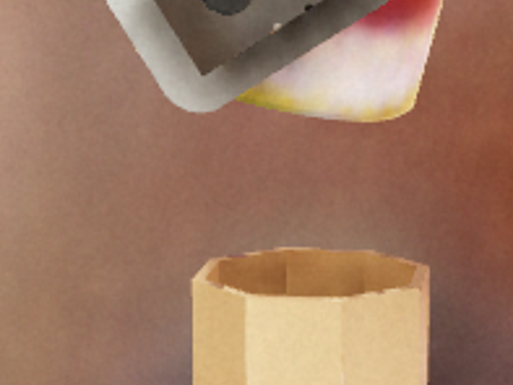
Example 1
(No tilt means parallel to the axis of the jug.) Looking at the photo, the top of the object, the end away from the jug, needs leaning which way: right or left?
left
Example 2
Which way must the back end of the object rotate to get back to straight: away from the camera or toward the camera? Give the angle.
Away from the camera, 4°
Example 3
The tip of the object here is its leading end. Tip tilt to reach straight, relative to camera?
4° toward the camera.
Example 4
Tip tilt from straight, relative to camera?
4° away from the camera.
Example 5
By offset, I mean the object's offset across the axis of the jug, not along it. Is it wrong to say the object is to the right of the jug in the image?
Yes
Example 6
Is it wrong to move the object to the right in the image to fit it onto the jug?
No
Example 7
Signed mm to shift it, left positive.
-5.1 mm
